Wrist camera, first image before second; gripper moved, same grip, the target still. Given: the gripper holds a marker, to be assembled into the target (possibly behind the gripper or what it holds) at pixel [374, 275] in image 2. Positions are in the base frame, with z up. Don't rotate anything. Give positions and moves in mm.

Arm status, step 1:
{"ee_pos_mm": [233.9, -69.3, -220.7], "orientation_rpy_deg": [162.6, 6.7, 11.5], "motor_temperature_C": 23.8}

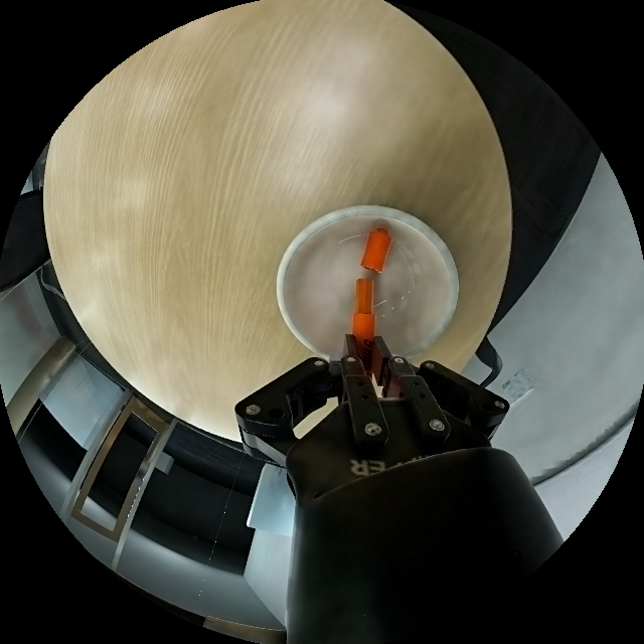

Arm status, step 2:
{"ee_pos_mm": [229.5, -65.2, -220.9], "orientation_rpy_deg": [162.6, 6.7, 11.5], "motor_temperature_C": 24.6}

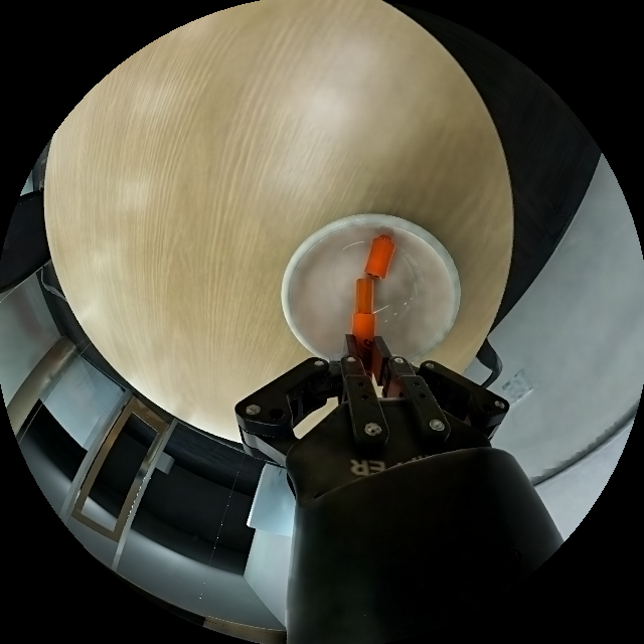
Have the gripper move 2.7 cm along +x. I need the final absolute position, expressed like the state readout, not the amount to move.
[256.5, -65.2, -220.9]
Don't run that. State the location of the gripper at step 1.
[233.9, -69.3, -220.7]
